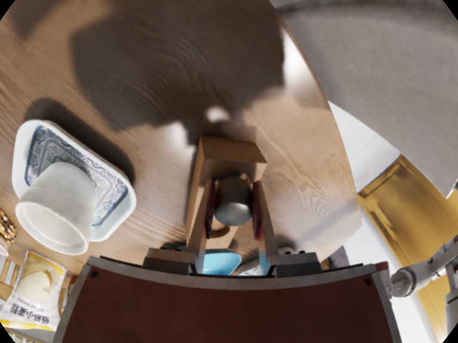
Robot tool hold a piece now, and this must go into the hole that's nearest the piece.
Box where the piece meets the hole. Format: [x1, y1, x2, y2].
[170, 130, 270, 230]
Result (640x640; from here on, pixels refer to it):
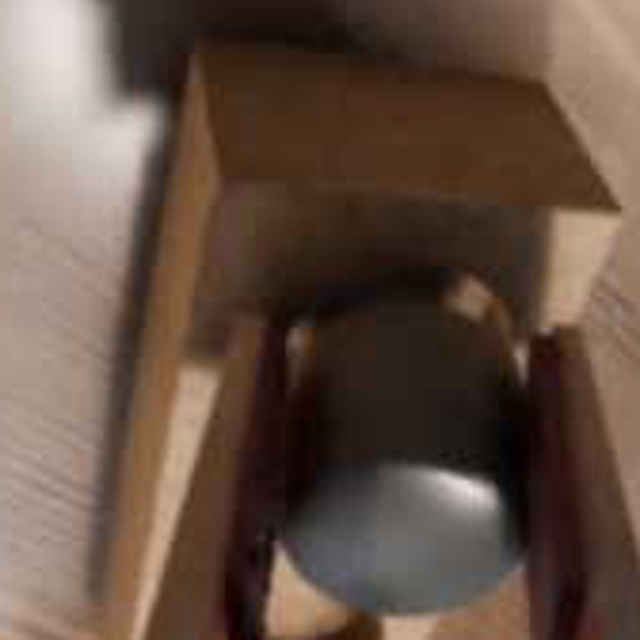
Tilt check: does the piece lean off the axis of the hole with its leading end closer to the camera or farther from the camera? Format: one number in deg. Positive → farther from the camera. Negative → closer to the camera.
5
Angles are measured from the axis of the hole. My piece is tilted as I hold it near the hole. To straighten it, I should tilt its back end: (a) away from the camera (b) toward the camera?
a
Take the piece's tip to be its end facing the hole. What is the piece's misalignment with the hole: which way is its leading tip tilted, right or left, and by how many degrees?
Right, 12 degrees
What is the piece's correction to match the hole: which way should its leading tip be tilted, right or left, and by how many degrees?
Left, 12 degrees
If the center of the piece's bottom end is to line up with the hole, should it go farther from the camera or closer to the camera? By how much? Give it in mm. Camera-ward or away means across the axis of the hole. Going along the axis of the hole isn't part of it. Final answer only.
Farther, 0.2 mm
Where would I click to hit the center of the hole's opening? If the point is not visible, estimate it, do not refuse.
x=396, y=357
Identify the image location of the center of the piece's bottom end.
x=407, y=393
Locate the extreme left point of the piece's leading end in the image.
x=295, y=410
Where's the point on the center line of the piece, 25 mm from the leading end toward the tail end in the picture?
x=404, y=536
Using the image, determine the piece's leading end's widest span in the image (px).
232 px
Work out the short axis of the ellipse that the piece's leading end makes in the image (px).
170 px
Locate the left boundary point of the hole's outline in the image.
x=285, y=392
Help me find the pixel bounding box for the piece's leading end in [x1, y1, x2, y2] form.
[291, 302, 523, 473]
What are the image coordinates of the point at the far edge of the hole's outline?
x=419, y=431
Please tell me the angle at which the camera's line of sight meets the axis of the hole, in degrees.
45 degrees
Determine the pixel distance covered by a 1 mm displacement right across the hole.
7.3
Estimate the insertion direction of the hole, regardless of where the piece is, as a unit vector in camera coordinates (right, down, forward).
[-0.20, -0.62, 0.76]
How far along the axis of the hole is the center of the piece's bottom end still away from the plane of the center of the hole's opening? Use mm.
7.2 mm
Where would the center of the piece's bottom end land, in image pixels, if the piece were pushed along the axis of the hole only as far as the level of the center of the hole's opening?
x=395, y=357
